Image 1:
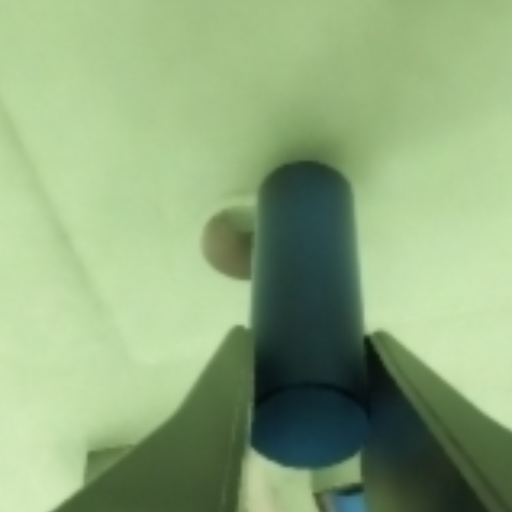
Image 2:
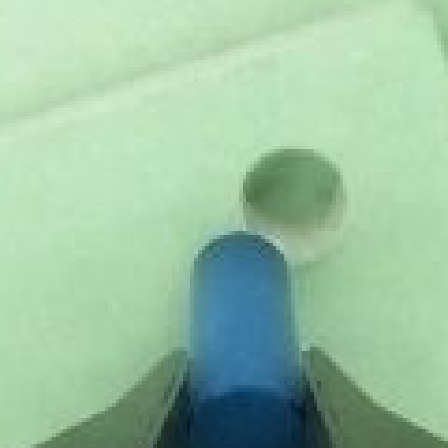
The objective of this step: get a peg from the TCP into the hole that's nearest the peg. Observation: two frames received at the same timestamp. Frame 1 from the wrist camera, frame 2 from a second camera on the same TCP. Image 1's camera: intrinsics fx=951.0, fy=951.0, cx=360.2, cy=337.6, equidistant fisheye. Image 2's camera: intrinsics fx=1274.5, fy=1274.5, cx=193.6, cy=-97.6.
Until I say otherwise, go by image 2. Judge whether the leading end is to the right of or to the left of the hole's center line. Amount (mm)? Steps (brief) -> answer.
Leading end at [240, 279], hole at [293, 200]
Gap along the axis ≈ 2.7 mm
Pushed straight in, it lands at [240, 273]
Its miss has a component of 60.0 px to the left
Scale that way ≈ 6.21 px/mm
Offset = 60.0 / 6.21 = 9.7 mm
=> 9.7 mm left

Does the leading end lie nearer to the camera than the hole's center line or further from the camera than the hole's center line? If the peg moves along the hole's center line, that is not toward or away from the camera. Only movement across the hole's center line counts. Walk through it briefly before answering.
Image 2: leading end at [240, 279], hole at [293, 200]
Image 1: leading end at [305, 201], hole at [249, 244]
Let g be the gap along the axis, d the offset away from image 2's camera, and s the offset to the right in image 2
s ≈ -9.7 mm
In image 2 it looks 10.8 mm out along the axis: 0.29 g + 0.95 d + 0.08 s = 10.8
In image 1 it looks -7.5 mm out along the axis: 0.64 g - 0.77 d + 0.06 s = -7.5
Solving: g = 2.8 mm, d = 11.3 mm
=> further

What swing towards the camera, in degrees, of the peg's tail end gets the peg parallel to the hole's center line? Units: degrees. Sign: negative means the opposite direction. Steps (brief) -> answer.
If it were straight, the peg would be seen about 20° from end-on
It's seen about 23° from end-on
Its tail end leans 23 - 20 = 3° further from the camera, so its leading end points nearer to the camera
=> 3
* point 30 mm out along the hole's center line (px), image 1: [242, 372]
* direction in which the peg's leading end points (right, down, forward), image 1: [-0.05, -0.67, 0.74]
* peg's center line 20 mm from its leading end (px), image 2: [243, 336]
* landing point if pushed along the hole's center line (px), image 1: [305, 191]
